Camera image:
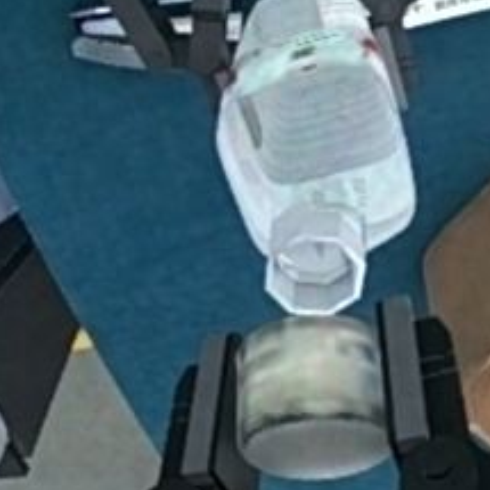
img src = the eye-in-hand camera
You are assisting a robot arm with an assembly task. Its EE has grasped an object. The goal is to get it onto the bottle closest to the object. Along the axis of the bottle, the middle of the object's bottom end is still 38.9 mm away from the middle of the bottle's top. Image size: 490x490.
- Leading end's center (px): (314, 358)
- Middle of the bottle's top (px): (314, 276)
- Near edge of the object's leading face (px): (315, 313)
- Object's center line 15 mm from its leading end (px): (317, 422)
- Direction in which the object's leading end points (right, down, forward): [-0.02, -0.76, 0.65]
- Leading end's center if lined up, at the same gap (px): (315, 380)
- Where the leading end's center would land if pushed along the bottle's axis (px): (313, 256)
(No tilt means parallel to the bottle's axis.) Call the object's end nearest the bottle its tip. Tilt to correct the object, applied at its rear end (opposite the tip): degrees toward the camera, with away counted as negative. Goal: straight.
17°
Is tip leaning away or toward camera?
toward
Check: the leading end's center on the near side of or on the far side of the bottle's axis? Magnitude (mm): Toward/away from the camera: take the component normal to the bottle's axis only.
6.3 mm to the near side
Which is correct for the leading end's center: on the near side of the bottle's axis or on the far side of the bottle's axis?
Near side
